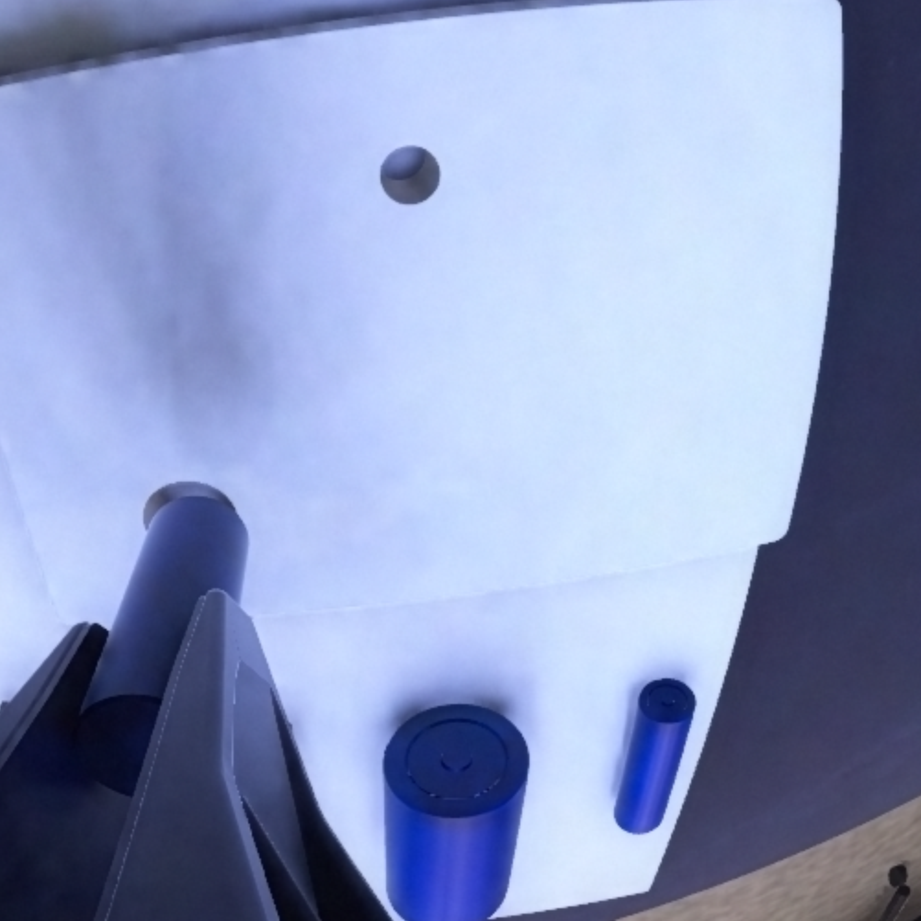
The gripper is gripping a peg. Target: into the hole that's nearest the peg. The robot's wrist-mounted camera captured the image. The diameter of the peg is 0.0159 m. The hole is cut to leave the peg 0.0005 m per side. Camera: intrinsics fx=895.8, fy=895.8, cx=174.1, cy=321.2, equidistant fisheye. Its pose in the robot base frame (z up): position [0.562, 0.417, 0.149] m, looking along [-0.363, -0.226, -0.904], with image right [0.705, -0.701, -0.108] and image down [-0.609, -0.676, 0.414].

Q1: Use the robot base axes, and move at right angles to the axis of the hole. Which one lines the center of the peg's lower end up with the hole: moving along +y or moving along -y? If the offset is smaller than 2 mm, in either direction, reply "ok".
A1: -y
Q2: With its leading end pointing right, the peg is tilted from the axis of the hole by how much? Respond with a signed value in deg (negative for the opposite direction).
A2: 3
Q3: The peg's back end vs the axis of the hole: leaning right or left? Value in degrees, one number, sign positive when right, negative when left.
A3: -3
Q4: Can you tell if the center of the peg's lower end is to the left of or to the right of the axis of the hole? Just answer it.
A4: Right
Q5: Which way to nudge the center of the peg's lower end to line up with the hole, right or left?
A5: Left
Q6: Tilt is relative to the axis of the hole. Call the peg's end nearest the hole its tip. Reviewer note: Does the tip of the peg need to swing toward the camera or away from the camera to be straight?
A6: The tip needs to swing 9° toward the camera.
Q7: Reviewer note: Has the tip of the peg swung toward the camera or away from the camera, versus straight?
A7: The tip has swung 9° away from the camera.
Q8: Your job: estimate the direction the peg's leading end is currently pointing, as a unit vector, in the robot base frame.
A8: [-0.09, -0.15, -0.99]
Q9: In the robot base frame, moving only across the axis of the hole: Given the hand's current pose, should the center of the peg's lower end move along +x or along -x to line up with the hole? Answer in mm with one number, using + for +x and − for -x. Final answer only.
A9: -10.1
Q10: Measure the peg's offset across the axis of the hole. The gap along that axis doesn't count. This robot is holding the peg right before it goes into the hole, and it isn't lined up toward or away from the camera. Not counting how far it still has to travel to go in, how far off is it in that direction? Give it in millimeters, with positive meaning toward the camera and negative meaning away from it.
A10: +11.5 mm
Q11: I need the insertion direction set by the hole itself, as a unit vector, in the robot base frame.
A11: [0.00, 0.00, -1.00]
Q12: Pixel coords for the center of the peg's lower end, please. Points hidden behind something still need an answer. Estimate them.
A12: (198, 540)
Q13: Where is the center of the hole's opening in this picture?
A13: (190, 520)
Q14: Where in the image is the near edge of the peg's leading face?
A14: (205, 495)
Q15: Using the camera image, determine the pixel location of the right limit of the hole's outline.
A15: (237, 527)
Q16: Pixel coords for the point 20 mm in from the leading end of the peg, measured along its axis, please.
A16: (180, 609)
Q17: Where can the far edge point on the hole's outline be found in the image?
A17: (184, 556)
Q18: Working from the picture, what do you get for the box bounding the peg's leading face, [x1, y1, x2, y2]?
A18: [148, 494, 249, 583]
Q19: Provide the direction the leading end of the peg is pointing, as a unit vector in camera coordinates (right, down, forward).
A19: [0.14, -0.25, 0.96]
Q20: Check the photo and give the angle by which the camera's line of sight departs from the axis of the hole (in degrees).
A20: 38
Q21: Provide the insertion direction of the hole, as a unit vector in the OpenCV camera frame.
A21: [0.11, -0.41, 0.90]
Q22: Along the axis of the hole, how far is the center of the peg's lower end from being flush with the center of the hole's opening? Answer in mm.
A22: 19.6 mm
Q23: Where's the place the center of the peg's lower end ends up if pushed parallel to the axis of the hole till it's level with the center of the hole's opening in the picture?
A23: (208, 470)
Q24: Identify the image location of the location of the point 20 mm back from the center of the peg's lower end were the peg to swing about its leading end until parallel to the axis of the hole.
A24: (185, 628)
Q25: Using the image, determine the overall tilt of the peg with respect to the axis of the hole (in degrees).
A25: 10
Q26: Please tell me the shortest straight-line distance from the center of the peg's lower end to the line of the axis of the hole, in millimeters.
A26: 11.7
